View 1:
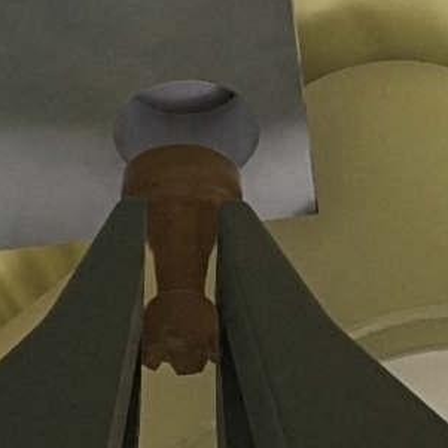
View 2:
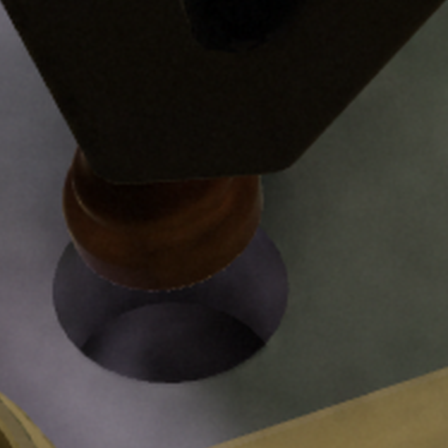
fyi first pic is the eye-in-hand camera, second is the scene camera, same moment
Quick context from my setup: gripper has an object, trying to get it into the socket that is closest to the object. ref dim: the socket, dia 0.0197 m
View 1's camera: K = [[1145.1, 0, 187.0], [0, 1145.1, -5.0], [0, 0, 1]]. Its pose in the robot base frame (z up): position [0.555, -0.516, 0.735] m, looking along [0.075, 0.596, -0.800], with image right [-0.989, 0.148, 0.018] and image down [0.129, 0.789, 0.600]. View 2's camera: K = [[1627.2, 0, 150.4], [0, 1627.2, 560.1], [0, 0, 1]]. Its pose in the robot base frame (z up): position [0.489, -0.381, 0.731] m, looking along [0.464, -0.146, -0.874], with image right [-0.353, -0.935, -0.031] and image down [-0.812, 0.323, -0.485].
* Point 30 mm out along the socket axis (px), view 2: (161, 3)
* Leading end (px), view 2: (167, 214)

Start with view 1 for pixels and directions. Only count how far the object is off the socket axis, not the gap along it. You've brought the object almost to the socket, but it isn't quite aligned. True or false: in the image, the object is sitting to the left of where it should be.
True

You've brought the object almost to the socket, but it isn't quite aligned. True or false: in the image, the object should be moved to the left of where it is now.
False

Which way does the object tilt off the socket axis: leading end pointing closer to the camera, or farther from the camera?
Closer

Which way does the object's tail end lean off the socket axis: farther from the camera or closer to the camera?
Farther
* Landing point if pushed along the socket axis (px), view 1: (180, 134)
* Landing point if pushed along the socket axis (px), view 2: (169, 278)

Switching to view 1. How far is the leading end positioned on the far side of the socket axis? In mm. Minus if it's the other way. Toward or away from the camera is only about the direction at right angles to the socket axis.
-0.1

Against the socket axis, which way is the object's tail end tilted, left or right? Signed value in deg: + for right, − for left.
-1
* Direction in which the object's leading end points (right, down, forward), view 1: [0.00, -0.72, 0.69]
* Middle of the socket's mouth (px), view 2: (170, 286)
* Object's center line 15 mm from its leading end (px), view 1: (181, 281)
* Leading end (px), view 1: (181, 177)
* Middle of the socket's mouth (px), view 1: (186, 135)
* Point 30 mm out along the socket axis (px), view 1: (191, 319)
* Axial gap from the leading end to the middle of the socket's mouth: 8.0 mm
